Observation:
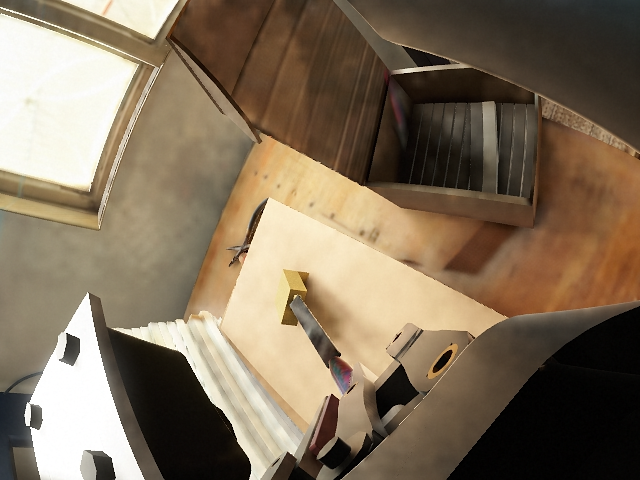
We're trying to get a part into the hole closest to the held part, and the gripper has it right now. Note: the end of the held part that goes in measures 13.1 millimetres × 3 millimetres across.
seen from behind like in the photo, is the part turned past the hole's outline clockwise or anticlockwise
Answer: clockwise
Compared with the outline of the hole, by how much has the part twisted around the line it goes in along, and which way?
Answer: Clockwise, 25°.
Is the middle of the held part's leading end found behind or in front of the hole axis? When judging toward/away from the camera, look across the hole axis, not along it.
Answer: In front
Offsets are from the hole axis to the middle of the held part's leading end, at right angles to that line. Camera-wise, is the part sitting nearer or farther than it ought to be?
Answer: nearer
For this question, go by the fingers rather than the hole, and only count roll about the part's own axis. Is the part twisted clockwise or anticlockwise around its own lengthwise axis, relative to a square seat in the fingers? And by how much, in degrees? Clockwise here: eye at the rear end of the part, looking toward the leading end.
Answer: 5 deg anticlockwise
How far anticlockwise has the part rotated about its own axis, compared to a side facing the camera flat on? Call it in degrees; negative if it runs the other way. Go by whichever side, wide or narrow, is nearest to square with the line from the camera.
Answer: +22
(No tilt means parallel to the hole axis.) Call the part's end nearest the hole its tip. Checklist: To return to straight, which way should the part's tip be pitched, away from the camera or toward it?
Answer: The tip should be pitched 5° toward the camera.
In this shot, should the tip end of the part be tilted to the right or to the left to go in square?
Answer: It should be tilted to the right.
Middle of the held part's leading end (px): (294, 300)
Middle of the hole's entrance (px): (296, 303)
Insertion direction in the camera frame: [-0.26, -0.31, 0.91]
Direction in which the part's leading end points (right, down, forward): [-0.32, -0.21, 0.92]
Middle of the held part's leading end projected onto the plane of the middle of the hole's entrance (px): (294, 300)
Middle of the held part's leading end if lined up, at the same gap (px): (296, 303)
